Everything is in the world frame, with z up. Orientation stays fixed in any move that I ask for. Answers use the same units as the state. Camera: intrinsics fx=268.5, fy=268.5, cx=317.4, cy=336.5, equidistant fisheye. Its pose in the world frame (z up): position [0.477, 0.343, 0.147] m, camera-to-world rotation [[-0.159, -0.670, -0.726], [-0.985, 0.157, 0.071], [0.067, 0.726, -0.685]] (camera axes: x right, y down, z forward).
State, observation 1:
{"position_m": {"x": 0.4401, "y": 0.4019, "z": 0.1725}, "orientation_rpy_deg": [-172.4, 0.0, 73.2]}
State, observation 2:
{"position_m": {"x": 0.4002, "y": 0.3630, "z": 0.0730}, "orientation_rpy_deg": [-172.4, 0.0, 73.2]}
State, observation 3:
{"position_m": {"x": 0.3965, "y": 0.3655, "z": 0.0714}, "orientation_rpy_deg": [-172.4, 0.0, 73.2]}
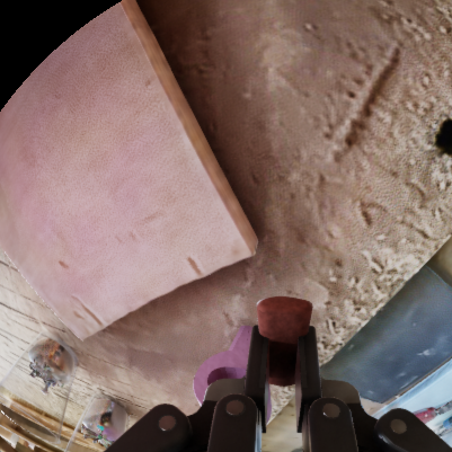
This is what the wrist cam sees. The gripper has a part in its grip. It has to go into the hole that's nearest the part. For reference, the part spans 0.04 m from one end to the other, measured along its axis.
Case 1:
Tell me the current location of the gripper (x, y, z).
{"x": 0.3965, "y": 0.3655, "z": 0.0714}
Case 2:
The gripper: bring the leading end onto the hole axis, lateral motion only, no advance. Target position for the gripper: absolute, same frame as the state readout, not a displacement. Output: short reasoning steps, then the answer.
Now at {"x": 0.3965, "y": 0.3655, "z": 0.0714}
Move by {"x": 0.0066, "y": 0.0248, "z": -0.0042}
x: 0.3965 + 0.0066 = 0.4031
y: 0.3655 + 0.0248 = 0.3903
z: 0.0714 - 0.0042 = 0.0672
Answer: {"x": 0.4031, "y": 0.3903, "z": 0.0672}
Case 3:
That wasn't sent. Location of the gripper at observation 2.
{"x": 0.4002, "y": 0.3630, "z": 0.0730}
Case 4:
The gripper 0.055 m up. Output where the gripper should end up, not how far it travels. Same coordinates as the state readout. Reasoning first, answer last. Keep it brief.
Now at {"x": 0.3965, "y": 0.3655, "z": 0.0714}
Move by {"x": 0.0000, "y": 0.0000, "z": 0.0550}
x: 0.3965 + 0.0000 = 0.3965
y: 0.3655 + 0.0000 = 0.3655
z: 0.0714 + 0.0550 = 0.1264
Answer: {"x": 0.3965, "y": 0.3655, "z": 0.1264}
